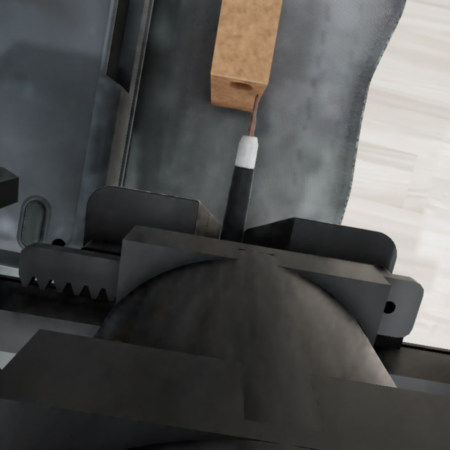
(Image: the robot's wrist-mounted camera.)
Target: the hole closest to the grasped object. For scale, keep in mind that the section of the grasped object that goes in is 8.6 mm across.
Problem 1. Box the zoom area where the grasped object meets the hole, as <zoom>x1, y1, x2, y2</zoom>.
<zoom>210, 30, 330, 150</zoom>
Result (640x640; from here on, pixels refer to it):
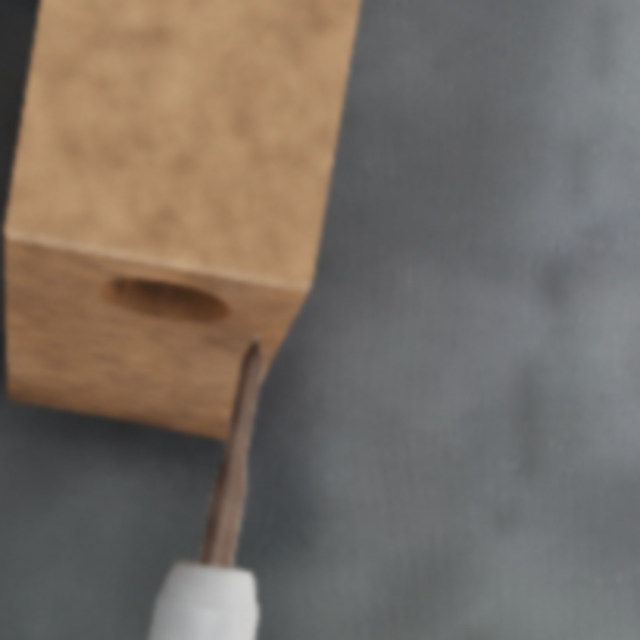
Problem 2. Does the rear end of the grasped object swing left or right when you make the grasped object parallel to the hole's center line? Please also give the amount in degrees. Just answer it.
1° right
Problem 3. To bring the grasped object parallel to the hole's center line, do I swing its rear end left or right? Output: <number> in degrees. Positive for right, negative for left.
1
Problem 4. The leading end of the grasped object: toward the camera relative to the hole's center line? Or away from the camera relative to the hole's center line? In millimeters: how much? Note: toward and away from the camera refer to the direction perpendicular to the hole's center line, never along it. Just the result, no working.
3.9 mm away
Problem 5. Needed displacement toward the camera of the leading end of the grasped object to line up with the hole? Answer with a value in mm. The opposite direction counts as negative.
3.9
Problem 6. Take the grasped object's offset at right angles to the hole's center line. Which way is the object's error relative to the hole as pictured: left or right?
Right
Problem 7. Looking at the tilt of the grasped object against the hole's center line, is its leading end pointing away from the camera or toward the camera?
Toward
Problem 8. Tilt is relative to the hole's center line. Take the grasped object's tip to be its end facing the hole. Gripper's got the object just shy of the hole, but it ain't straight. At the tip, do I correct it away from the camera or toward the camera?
Away
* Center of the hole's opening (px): (163, 300)
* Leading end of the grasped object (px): (257, 332)
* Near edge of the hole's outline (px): (165, 281)
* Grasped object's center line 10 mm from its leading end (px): (232, 471)
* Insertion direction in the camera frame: [0.16, -0.98, -0.08]
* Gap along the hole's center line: 0.1 mm
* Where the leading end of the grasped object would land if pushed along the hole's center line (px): (258, 330)
